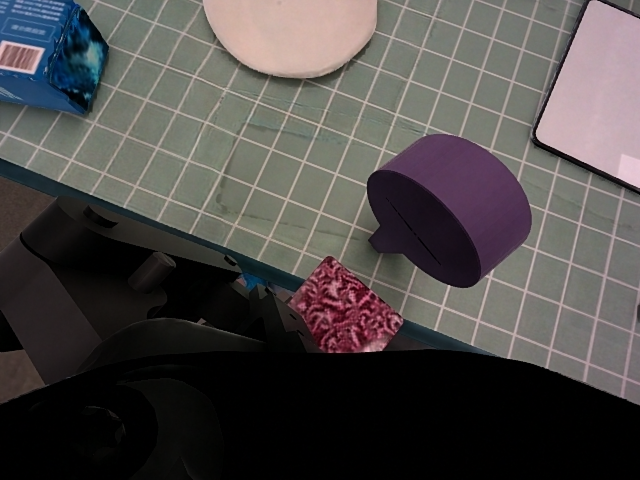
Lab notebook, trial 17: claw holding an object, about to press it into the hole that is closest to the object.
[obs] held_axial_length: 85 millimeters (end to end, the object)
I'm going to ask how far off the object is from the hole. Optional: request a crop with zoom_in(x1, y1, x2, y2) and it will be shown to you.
zoom_in(230, 160, 520, 450)
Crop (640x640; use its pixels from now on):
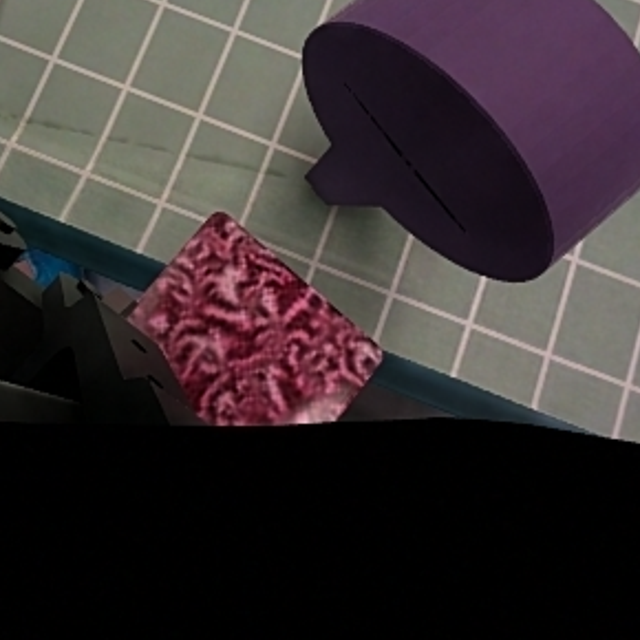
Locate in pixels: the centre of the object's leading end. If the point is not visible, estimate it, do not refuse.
(301, 278)
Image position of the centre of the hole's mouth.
(403, 158)
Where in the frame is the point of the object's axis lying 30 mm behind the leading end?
(225, 371)
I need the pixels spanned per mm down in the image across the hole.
3.5
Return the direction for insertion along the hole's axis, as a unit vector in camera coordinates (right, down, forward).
[0.79, -0.60, 0.11]
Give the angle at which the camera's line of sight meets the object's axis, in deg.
84 degrees
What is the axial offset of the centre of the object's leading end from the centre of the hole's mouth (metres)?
0.0473 m
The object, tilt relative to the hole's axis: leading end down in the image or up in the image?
up
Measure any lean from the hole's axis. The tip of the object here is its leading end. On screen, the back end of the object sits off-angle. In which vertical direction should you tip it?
Up
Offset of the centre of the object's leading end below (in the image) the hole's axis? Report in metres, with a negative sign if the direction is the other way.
+0.0078
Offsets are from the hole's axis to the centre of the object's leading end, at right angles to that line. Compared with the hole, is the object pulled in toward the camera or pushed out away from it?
Pulled in
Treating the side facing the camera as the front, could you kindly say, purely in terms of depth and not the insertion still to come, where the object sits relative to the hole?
In front of it
